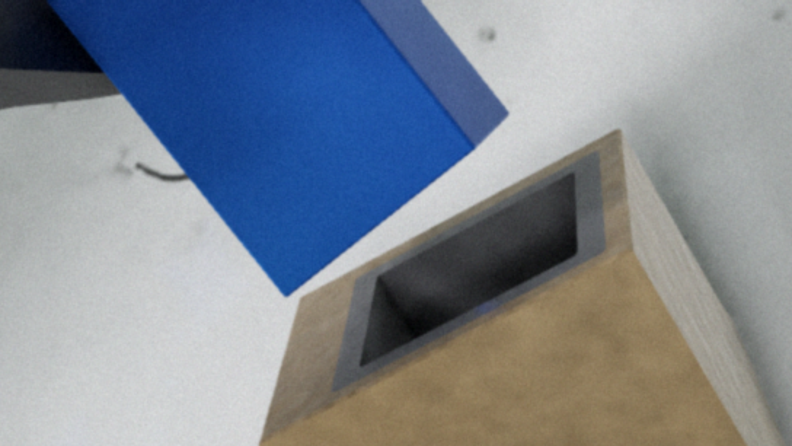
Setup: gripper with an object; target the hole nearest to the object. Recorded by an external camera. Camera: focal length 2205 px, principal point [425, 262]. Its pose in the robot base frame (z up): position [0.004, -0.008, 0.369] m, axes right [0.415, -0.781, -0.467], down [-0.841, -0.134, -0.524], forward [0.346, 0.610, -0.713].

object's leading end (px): [402, 202]
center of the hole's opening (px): [471, 265]
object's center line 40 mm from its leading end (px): [268, 34]
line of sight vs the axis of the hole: 73°
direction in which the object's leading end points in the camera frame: [0.62, 0.78, 0.05]
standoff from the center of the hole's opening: 18.7 mm
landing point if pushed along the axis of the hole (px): [452, 283]
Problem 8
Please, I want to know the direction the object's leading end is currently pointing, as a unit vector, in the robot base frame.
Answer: [-0.38, -0.56, -0.74]
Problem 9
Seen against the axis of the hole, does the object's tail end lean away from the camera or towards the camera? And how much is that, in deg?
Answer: away, 13°
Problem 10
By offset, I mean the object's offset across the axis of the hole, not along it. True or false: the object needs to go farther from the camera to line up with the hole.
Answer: True
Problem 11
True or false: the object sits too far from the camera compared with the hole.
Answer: False
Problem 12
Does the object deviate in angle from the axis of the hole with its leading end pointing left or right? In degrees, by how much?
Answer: right, 7°
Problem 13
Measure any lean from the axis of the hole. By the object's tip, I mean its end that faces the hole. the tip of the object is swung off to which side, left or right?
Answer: right
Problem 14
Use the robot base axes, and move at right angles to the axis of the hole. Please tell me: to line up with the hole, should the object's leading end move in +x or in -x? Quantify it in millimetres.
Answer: +x, 5.6 mm
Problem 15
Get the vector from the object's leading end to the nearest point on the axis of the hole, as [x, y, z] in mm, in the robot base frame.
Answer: [5.6, -0.3, -2.3]
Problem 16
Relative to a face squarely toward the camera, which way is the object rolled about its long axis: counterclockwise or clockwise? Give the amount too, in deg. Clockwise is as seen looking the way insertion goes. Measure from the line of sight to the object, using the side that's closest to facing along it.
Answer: clockwise, 14°
